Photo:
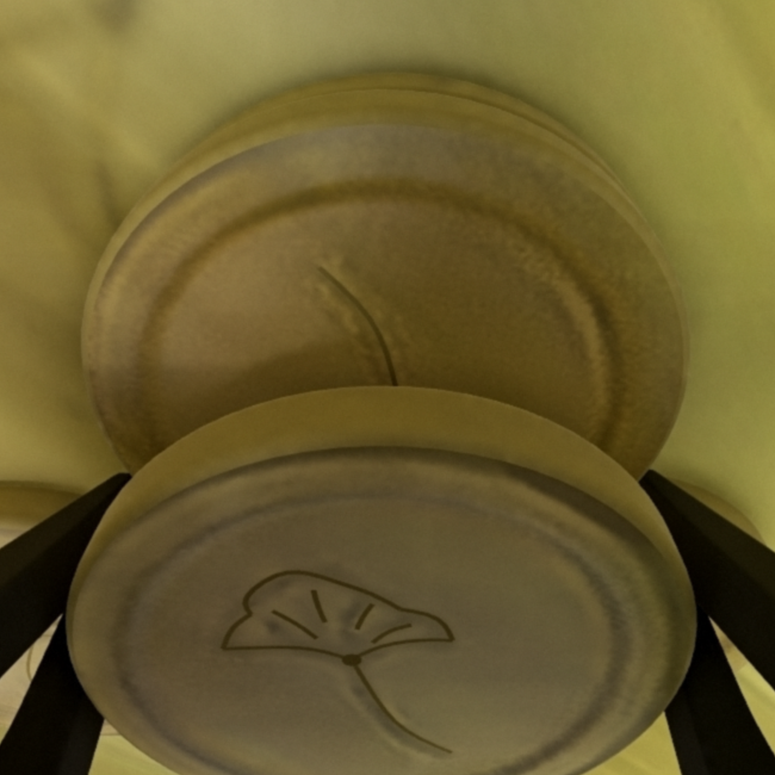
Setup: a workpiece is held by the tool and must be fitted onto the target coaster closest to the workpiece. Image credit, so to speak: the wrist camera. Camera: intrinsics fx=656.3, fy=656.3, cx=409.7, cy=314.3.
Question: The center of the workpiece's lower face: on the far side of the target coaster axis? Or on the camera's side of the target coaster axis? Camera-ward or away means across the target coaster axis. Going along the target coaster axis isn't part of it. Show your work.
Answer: Leading end at [385, 611], target coaster at [388, 410]
Gap along the axis ≈ 12.2 mm
Pushed straight on, it lands at [387, 537]
Its miss has a component of 125.9 px away from the camera
Scale that way ≈ 4.8 px/mm
Offset = 125.9 / 4.8 = 26.2 mm
Answer: far side
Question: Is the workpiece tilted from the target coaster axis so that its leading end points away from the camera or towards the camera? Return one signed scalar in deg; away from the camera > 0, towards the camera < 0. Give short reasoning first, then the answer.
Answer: If it were straight, the workpiece would be seen about 58° from end-on
It's seen about 54° from end-on
Its tail end leans 58 - 54 = 4° towards the camera, so its leading end points away from the camera
Answer: +4
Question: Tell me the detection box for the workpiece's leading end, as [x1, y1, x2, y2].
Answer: [92, 381, 672, 758]
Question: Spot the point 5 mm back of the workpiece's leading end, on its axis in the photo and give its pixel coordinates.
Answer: [385, 644]
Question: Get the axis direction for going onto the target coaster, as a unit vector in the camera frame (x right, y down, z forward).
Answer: [-0.01, -0.56, 0.83]
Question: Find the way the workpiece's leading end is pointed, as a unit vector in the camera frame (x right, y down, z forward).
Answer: [-0.01, -0.50, 0.86]
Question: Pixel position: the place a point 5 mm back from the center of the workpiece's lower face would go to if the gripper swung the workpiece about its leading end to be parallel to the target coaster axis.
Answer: [385, 646]
